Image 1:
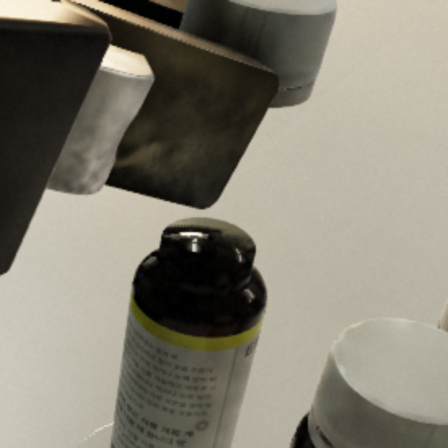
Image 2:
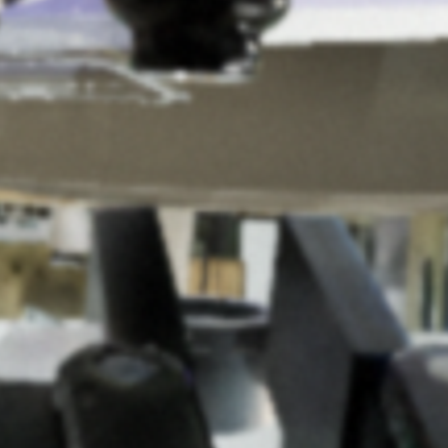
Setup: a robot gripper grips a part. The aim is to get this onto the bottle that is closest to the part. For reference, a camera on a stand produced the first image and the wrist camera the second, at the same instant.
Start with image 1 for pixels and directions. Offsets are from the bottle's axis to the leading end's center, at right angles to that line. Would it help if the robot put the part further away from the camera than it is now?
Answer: No

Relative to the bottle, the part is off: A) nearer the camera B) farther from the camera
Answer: B

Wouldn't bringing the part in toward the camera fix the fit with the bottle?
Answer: Yes

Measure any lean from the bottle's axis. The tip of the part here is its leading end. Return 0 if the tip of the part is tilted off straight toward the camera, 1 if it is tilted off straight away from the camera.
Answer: 0

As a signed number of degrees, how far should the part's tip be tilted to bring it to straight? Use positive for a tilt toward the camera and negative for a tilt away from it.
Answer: -4°

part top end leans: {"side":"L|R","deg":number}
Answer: {"side":"R","deg":5}
